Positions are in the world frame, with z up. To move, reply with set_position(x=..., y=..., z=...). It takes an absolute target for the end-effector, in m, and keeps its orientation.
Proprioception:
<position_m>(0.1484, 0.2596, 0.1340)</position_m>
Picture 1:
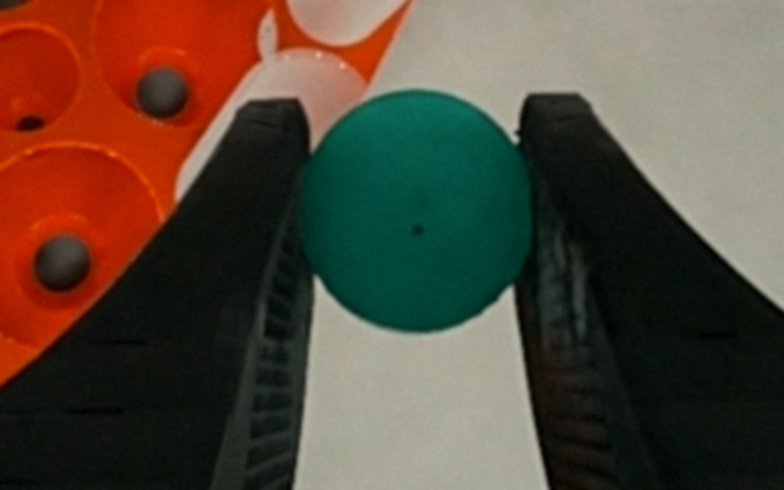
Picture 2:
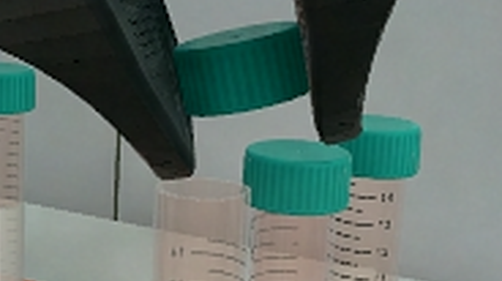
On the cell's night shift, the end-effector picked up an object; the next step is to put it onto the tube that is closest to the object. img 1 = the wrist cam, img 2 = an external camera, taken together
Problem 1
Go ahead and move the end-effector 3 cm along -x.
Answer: set_position(x=0.1184, y=0.2596, z=0.1340)
